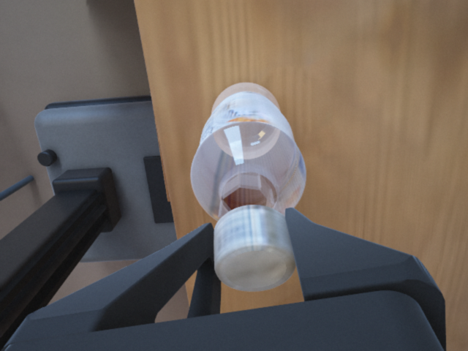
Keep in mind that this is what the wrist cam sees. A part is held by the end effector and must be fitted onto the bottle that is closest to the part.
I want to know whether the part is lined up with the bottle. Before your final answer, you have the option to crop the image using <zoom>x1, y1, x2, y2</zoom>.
<zoom>190, 150, 320, 280</zoom>
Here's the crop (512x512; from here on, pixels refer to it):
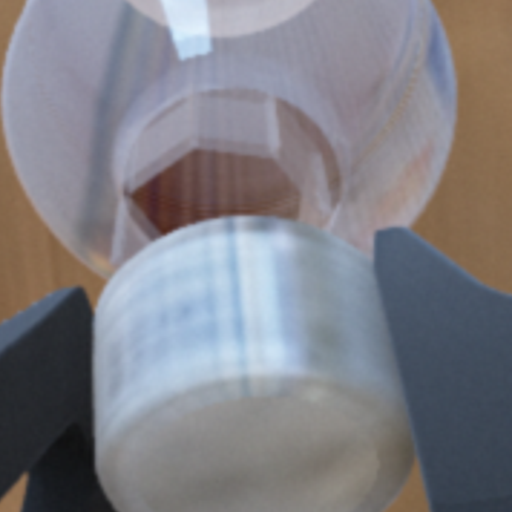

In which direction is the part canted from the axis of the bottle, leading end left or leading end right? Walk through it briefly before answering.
Leading end at (242, 310)
10 mm back along its center line: (249, 390)
If it were straight, that would be at (244, 364)
The difference has a component of 4.1 px right
At about 10.79 px/mm, that's 4.1 / 10.79 = 0.4 mm
Its tail end leans asin(0.4 / 10) = 2° that way, so its leading end points left
Answer: left

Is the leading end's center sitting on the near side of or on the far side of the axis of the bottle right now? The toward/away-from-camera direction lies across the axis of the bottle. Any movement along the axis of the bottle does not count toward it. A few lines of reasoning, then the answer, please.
Leading end at (242, 310), bottle at (220, 238)
Gap along the axis ≈ 10.6 mm
Pushed straight on, it lands at (240, 260)
Its miss has a component of 22.8 px to the far side
Scale that way ≈ 8.48 px/mm
Offset = 22.8 / 8.48 = 2.7 mm
Answer: far side

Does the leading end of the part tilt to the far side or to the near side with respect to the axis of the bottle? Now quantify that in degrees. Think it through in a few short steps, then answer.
Leading end at (242, 310)
10 mm back along its center line: (249, 390)
If it were straight, that would be at (244, 364)
The difference has a component of 29.2 px to the far side
At about 9.3 px/mm, that's 29.2 / 9.3 = 3.1 mm
Its tail end leans asin(3.1 / 10) = 18° that way, so its leading end points to the near side
Answer: near side, 18°

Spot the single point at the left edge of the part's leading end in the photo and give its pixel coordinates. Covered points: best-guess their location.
(105, 318)

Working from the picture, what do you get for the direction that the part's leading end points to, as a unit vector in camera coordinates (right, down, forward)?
[-0.03, -0.63, 0.77]
